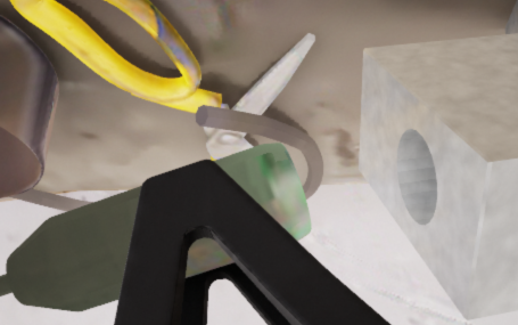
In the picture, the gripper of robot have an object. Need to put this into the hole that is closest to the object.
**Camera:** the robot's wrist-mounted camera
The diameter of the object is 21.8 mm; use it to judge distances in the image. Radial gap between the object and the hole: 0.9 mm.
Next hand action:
Swing the object's rear end 10 deg up in the image and 4 deg towards the camera, pivoting on its leading end. Move the object 1.5 mm down in the image and 13.5 mm away from the camera. Then guide it straight in.
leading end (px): [296, 187]
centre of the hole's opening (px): [415, 177]
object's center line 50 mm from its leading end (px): [63, 265]
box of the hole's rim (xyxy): [396, 128, 437, 225]
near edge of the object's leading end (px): [303, 186]
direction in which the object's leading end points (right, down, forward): [0.94, -0.31, 0.13]
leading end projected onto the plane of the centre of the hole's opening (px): [438, 167]
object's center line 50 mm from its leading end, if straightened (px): [48, 222]
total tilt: 11 deg
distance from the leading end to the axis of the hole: 13.6 mm
